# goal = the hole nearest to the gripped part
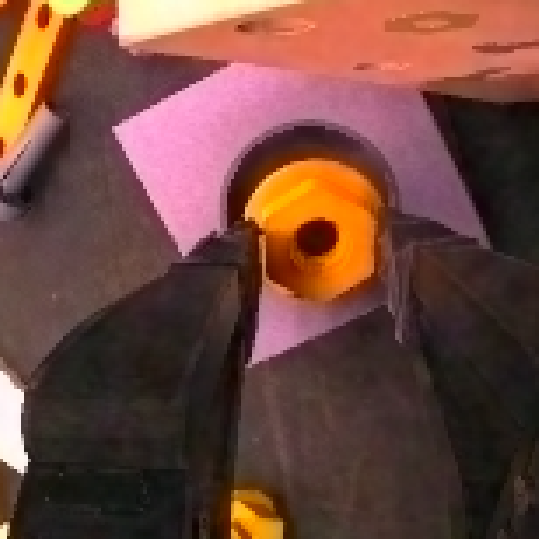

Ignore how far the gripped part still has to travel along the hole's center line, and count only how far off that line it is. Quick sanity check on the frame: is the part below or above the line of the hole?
Below
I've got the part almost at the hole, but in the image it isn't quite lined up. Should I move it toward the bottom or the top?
top
